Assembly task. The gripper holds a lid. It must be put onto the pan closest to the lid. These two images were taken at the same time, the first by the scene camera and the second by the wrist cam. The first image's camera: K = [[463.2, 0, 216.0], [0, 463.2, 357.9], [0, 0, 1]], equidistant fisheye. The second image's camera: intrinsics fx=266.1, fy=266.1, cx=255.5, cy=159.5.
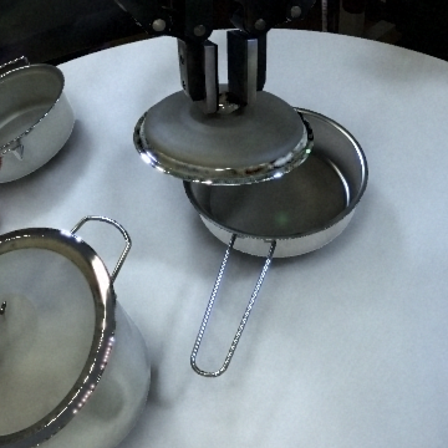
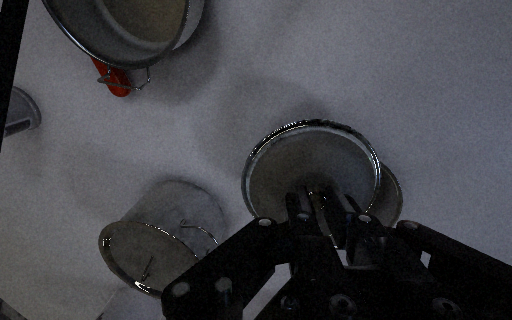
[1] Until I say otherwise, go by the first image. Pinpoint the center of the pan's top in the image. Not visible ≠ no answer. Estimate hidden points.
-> [274, 163]
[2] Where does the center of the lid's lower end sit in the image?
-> [223, 129]
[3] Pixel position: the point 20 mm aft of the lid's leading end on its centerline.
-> [224, 97]
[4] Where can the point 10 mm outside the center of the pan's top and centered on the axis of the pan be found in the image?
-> [273, 150]
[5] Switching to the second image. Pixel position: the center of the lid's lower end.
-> [309, 185]
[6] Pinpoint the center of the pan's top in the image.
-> [330, 204]
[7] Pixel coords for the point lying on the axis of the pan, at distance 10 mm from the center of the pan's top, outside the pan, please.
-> [331, 213]
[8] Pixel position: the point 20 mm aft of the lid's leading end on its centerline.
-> [314, 202]
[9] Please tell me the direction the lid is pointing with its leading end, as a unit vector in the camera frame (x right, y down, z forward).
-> [0.02, -0.43, 0.90]
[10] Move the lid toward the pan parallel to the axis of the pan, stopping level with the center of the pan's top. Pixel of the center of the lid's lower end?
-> [310, 175]
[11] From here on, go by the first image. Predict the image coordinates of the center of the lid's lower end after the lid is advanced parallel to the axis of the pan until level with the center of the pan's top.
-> [226, 146]
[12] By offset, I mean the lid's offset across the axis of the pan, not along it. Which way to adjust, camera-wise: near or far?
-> Near.
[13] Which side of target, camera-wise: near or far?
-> Far.
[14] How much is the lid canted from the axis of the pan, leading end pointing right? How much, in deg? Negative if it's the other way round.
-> -9.1
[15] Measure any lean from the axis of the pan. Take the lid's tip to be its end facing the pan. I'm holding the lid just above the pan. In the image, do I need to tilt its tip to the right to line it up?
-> Yes
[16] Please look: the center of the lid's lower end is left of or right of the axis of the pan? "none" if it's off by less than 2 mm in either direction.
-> left
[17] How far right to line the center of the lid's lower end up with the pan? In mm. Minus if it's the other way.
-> +24
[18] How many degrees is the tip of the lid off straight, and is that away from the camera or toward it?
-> 8.9°, toward the camera
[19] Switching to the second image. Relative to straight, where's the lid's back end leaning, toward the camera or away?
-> It's leaning toward the camera.
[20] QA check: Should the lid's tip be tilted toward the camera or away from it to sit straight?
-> The tip should be tilted 4.5° toward the camera.
